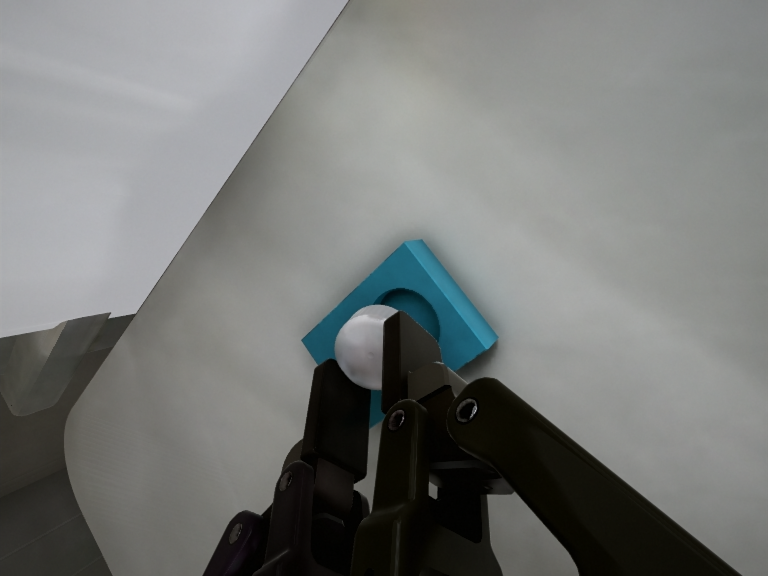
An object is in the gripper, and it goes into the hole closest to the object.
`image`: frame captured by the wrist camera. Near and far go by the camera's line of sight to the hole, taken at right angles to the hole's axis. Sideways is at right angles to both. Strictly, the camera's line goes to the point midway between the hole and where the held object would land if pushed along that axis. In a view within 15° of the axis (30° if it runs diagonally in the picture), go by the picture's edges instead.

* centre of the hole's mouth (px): [402, 327]
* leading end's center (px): [381, 340]
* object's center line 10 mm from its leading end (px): [372, 352]
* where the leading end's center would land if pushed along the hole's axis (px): [407, 326]

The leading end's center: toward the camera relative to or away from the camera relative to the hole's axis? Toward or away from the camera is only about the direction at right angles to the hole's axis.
toward

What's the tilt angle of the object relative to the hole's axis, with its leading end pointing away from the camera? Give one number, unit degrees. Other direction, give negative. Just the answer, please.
6

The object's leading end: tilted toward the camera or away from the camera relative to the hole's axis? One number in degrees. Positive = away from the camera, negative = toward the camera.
6

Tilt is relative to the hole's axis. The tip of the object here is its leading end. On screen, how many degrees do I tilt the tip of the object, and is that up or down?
12°, down

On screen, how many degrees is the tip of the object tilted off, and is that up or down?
12°, up
